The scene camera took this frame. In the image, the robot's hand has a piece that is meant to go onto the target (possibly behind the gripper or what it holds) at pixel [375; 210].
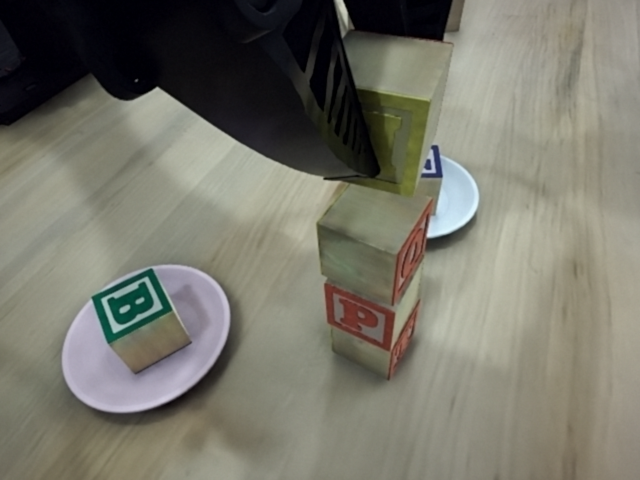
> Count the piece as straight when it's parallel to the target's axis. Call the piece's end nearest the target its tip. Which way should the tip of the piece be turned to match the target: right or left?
Right

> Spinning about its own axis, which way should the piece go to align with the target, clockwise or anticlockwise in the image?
It should go clockwise.

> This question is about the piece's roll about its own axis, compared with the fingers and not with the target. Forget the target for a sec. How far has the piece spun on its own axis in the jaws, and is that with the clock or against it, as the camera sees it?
7.4 degrees against the clock

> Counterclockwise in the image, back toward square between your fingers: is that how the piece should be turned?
No

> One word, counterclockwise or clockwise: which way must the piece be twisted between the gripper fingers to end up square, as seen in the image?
clockwise
